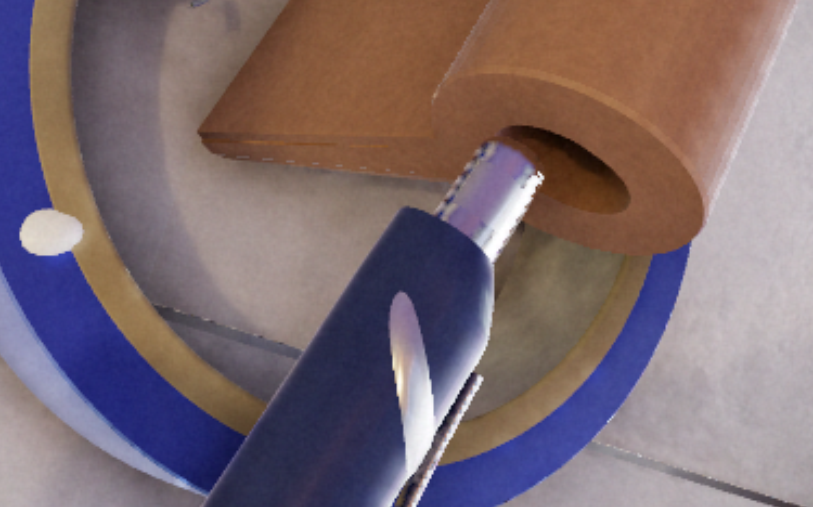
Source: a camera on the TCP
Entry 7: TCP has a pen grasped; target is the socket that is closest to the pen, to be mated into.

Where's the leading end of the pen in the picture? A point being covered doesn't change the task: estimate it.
(519, 150)

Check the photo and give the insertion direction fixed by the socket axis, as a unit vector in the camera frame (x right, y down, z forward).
[0.46, -0.79, 0.41]

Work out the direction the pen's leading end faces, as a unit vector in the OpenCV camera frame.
[0.53, -0.80, 0.29]

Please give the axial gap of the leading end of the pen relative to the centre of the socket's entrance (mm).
2 mm

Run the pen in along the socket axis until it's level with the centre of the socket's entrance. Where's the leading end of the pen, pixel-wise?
(529, 132)

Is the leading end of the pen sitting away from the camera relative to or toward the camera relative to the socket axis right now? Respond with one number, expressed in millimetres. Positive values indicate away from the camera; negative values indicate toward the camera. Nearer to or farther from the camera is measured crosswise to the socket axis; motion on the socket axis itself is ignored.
-4

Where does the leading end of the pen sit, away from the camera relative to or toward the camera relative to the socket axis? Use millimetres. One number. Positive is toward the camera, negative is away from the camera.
4

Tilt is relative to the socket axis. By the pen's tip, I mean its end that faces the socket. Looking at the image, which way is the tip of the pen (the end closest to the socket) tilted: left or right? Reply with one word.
right

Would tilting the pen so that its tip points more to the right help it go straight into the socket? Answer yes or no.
no

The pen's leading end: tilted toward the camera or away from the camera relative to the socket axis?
Toward

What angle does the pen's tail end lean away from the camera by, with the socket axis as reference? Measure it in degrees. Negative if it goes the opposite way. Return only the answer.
6.8

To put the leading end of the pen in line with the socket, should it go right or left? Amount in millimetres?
Right, 4 mm

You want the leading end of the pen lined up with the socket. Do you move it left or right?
Right
